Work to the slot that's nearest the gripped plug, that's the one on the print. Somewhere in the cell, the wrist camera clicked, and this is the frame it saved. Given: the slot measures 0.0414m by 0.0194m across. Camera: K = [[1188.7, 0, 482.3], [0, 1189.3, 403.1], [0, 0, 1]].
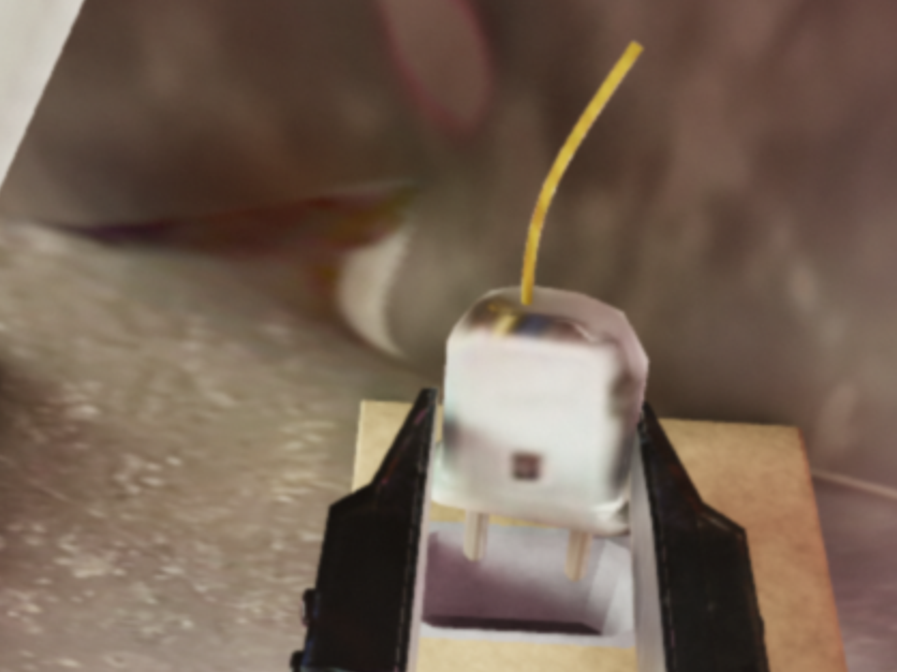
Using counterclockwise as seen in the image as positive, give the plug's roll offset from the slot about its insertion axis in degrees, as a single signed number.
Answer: -13
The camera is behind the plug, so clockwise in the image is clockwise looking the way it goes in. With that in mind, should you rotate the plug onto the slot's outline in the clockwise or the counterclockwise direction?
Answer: Rotate it in the counterclockwise direction.
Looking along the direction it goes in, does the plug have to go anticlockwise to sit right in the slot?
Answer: Yes
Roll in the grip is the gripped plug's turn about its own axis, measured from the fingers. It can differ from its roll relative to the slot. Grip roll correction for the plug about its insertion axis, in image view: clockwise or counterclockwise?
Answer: counterclockwise
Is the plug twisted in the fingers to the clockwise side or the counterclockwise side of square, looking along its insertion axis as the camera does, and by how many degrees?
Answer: the clockwise side, 11 degrees
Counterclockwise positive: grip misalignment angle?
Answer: -11°
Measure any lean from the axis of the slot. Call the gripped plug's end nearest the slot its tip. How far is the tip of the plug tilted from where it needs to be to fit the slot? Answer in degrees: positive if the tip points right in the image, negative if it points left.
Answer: +4°
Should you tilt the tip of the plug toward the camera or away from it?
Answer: away
